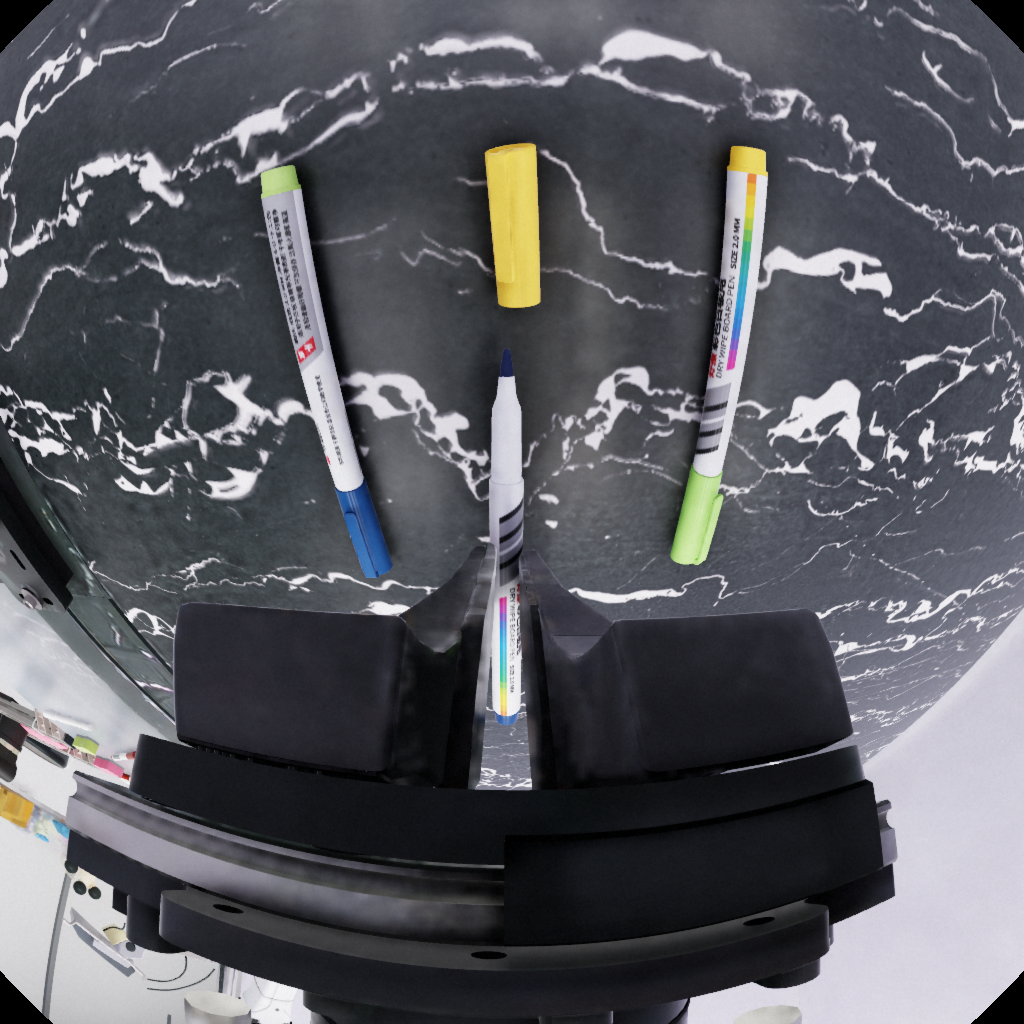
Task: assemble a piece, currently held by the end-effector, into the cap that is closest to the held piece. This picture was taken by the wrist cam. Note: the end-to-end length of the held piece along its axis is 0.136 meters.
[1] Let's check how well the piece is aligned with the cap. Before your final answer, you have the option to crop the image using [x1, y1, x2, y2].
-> [390, 260, 610, 480]
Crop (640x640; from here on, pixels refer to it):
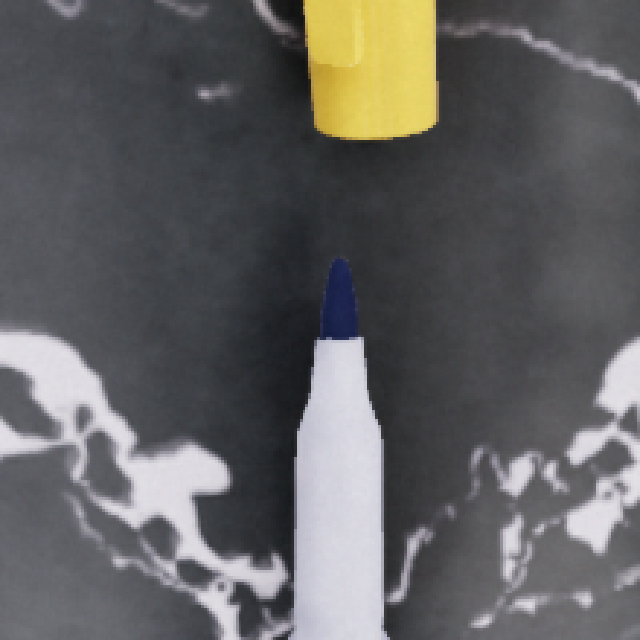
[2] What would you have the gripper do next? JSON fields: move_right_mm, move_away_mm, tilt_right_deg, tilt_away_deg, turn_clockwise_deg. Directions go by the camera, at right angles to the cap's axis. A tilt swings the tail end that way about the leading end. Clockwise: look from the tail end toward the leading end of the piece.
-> {"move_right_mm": 4.0, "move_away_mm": 2.7, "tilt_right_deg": 4, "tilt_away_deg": 16, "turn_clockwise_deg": 0}
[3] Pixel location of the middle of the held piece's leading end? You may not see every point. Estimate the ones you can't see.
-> (339, 256)
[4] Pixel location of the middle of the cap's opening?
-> (376, 123)
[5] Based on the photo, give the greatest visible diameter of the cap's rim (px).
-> 105
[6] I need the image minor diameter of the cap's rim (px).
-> 26
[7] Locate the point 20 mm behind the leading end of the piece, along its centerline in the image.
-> (339, 469)
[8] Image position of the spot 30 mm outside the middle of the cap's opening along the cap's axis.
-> (391, 416)
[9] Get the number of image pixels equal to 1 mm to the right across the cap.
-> 11.3
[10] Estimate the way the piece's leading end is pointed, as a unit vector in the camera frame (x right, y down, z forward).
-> [0.01, -0.91, -0.41]
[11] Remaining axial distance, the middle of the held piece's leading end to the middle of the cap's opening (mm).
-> 11.8 mm
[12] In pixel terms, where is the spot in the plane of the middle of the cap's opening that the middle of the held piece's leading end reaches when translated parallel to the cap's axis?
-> (331, 133)
